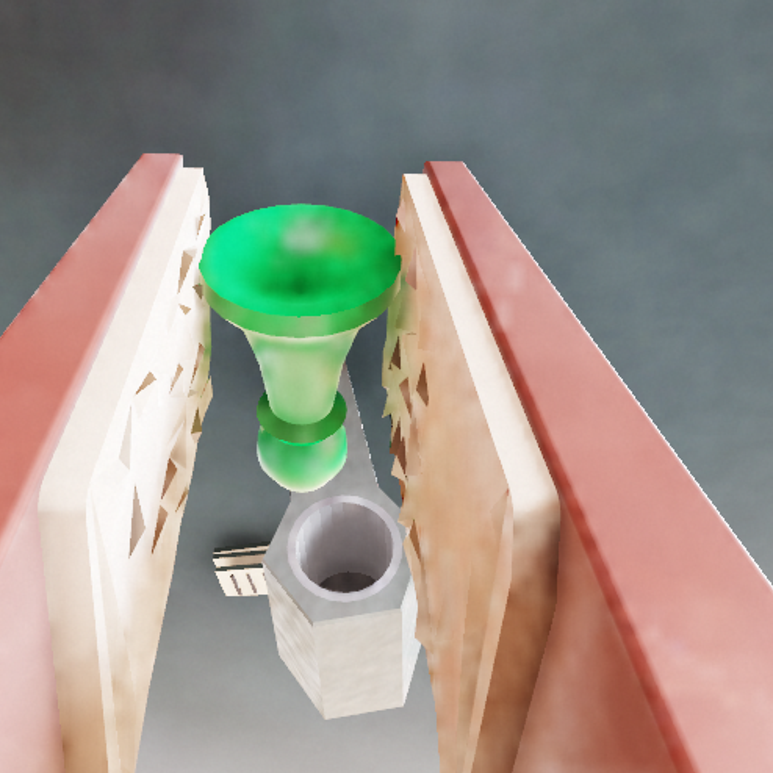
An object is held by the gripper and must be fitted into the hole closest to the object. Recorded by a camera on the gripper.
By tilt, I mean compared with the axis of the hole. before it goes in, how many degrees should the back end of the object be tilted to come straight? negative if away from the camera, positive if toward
+3°
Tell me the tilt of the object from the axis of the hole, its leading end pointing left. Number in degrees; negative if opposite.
4
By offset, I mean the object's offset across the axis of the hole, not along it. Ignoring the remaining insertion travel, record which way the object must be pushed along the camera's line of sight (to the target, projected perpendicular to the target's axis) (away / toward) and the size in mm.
Away, 6.5 mm
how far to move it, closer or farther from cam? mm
farther, 6.5 mm
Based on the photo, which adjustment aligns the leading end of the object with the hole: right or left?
right
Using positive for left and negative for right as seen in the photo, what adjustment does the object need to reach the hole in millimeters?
-3.8 mm
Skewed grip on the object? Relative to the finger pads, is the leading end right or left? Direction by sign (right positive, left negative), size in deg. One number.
2
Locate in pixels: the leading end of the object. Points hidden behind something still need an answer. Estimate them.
[302, 473]
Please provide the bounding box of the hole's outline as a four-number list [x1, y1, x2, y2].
[295, 502, 393, 593]
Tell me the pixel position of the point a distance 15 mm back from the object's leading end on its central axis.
[301, 358]
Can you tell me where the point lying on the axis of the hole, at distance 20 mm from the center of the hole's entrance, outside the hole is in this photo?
[335, 437]
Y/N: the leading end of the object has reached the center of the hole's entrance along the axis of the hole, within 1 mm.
no
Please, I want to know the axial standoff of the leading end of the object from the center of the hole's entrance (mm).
22.8
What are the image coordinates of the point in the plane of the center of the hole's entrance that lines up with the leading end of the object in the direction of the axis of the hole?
[317, 600]
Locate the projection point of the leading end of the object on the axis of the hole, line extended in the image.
[334, 419]
